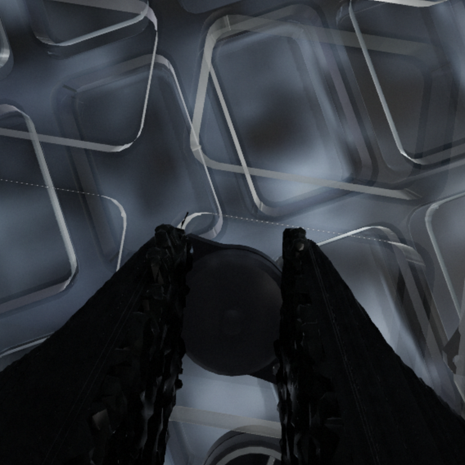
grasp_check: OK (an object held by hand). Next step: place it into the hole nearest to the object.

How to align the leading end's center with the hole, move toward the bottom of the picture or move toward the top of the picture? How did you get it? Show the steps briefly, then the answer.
Leading end at [232, 305], hole at [292, 310]
Gap along the axis ≈ 1.5 mm
Pushed straight in, it lands at [233, 302]
Its miss has a component of 7.2 px toward the top of the picture
Scale that way ≈ 6.39 px/mm
Offset = 7.2 / 6.39 = 1.1 mm
Answer: down
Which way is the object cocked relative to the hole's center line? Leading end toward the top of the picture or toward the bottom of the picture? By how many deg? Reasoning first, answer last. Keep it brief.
Leading end at [232, 305]
10 mm back along its center line: [231, 325]
If it were straight, that would be at [232, 321]
The difference has a component of 3.9 px toward the bottom of the picture
At about 7.18 px/mm, that's 3.9 / 7.18 = 0.5 mm
Its back end leans asin(0.5 / 10) = 3° that way, so its leading end points toward the top of the picture
Answer: up, 3 degrees
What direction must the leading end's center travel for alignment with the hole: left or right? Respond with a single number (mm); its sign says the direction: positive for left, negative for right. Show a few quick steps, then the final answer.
Leading end at [232, 305], hole at [292, 310]
Gap along the axis ≈ 1.5 mm
Pushed straight in, it lands at [233, 302]
Its miss has a component of 59.3 px left
Scale that way ≈ 6.25 px/mm
Offset = 59.3 / 6.25 = 9.5 mm
Answer: -9.5
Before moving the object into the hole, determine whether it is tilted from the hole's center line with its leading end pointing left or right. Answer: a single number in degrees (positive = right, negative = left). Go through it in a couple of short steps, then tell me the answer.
Leading end at [232, 305]
10 mm back along its center line: [231, 325]
If it were straight, that would be at [232, 321]
The difference has a component of 1.0 px left
At about 7.0 px/mm, that's 1.0 / 7.0 = 0.1 mm
Its back end leans asin(0.1 / 10) = 1° that way, so its leading end points right
Answer: 1
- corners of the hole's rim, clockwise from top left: [175, 206], [433, 247], [411, 416], [149, 373]
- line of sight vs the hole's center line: 14 degrees
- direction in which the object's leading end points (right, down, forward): [0.02, 0.03, 1.00]
